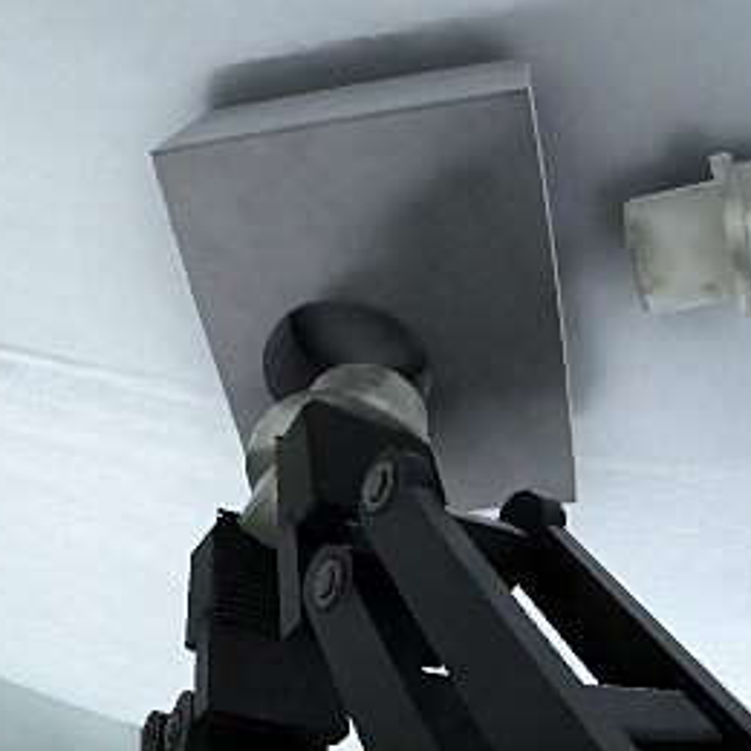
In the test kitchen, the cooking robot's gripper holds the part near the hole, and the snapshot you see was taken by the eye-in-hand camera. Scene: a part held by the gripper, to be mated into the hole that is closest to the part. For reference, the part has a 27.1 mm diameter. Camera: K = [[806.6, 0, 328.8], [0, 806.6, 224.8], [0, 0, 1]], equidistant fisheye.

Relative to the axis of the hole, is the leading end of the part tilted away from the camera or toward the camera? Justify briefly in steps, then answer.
Leading end at (366, 415)
10 mm back along its center line: (352, 449)
If it were straight, that would be at (354, 454)
The difference has a component of 3.6 px toward the camera
At about 5.22 px/mm, that's 3.6 / 5.22 = 0.7 mm
Its tail end leans asin(0.7 / 10) = 4° that way, so its leading end points away from the camera
=> Away
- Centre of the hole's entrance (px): (344, 375)
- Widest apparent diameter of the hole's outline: 172 px
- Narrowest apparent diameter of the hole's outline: 140 px
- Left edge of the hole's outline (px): (263, 346)
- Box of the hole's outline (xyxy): [262, 298, 430, 443]
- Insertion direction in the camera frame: [0.22, -0.37, 0.90]
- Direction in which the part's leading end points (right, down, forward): [0.24, -0.30, 0.92]
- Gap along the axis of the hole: 7.5 mm
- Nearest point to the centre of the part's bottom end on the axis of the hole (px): (334, 400)
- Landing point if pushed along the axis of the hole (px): (375, 389)
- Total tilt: 5°
